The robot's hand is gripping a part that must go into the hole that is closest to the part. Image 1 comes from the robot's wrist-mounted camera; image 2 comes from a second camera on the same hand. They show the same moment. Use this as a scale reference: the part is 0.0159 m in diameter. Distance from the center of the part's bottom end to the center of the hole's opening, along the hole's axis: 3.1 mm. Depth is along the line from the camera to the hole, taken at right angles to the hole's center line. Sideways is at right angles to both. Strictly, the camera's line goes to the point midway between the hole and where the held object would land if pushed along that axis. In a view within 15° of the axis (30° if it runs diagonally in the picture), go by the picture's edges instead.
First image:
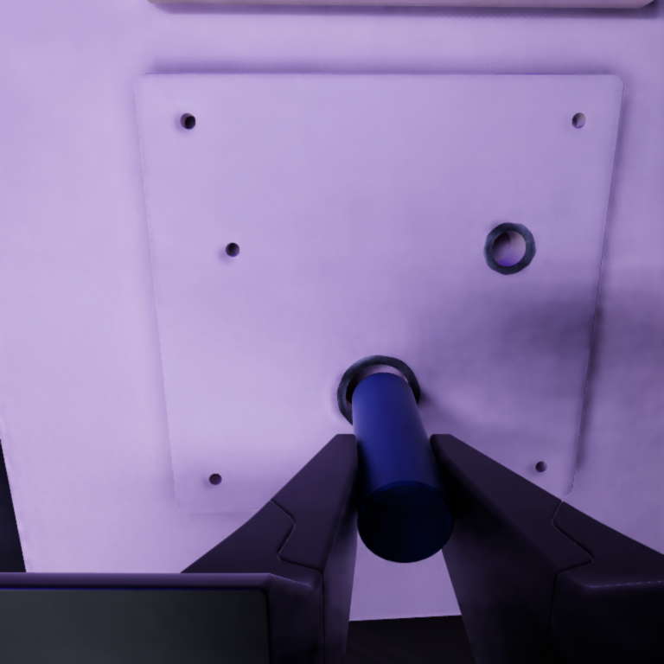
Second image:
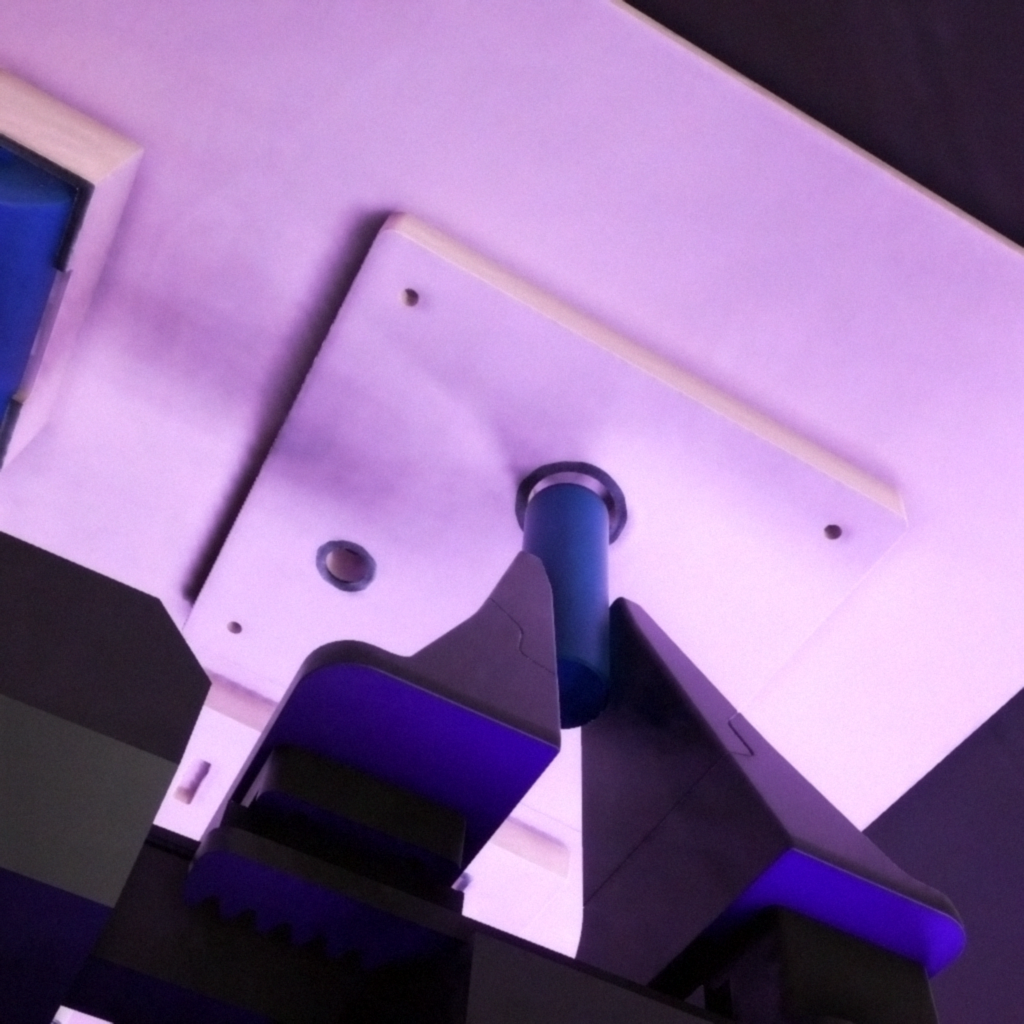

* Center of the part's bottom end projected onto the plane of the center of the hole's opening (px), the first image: (380, 395)
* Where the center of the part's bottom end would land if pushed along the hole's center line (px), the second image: (568, 507)
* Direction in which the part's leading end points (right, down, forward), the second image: [0.06, -0.56, 0.83]
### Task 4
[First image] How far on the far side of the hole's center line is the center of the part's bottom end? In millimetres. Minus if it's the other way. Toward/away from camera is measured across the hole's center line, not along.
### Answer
0.4
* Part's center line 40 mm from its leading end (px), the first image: (399, 491)
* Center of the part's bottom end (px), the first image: (382, 400)
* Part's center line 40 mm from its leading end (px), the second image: (560, 654)
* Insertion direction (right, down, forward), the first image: [-0.06, -0.26, 0.96]
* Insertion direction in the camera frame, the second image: [0.14, -0.54, 0.83]
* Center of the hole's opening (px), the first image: (378, 395)
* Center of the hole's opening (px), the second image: (571, 509)
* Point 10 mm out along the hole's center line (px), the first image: (384, 411)
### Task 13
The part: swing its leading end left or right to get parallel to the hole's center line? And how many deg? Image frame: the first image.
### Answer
Left, 5°
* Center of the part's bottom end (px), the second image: (566, 516)
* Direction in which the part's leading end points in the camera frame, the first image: [0.02, -0.28, 0.96]
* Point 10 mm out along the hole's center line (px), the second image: (565, 539)
